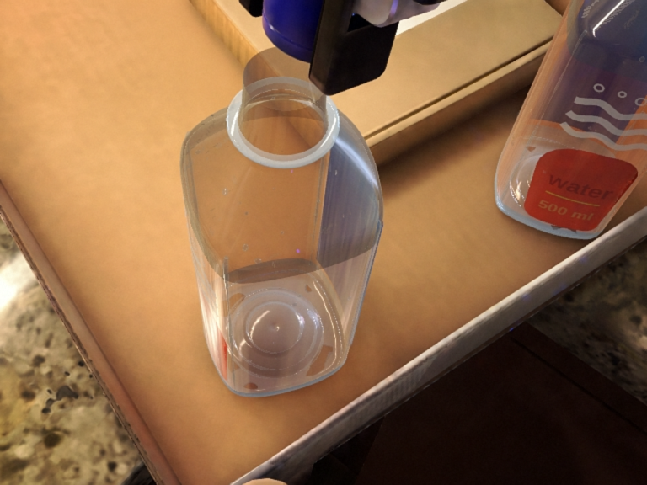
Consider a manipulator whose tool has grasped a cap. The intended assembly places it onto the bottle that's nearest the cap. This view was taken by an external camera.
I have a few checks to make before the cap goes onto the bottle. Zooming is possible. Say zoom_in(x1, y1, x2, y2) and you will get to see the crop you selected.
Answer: zoom_in(190, 0, 440, 250)
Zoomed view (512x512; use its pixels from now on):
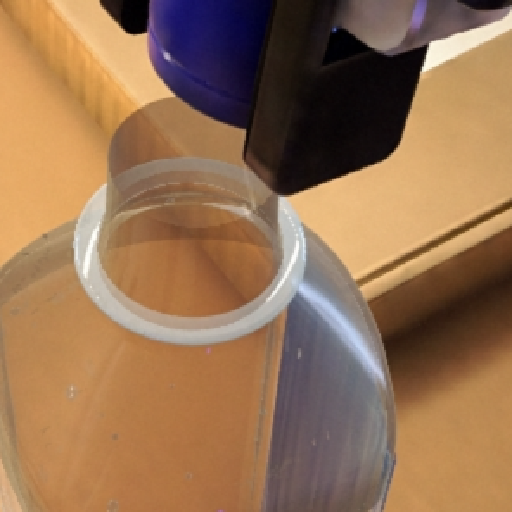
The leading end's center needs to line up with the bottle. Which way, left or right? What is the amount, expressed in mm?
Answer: Left, 7.3 mm
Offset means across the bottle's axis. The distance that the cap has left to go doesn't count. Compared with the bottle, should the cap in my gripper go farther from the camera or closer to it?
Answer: It should go closer to the camera.
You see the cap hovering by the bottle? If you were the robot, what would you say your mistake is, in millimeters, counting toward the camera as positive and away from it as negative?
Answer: -9.8 mm
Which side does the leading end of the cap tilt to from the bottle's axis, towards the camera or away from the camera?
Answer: Towards
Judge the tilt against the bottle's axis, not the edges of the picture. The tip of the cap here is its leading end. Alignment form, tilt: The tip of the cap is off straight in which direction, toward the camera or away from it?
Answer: The tip is off straight by 12° toward the camera.
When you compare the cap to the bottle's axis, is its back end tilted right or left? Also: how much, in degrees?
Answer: Right, 8°
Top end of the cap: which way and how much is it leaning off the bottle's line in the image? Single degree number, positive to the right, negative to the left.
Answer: 8°
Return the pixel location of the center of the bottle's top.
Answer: (194, 158)
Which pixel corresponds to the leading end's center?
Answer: (256, 68)
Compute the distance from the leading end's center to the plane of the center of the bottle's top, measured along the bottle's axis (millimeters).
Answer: 7.5 mm
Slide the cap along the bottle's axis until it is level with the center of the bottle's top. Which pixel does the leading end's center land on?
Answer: (252, 108)
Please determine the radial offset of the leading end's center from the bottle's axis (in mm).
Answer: 12.2 mm
